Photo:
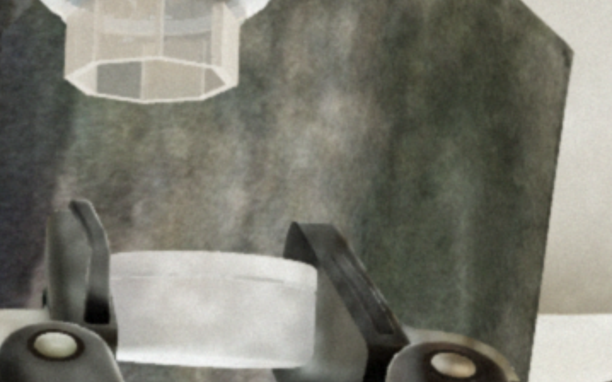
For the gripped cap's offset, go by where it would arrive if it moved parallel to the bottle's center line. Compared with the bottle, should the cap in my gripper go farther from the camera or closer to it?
It should go farther from the camera.
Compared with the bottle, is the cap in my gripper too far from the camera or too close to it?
It's too close to the camera.
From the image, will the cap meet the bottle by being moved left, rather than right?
Yes
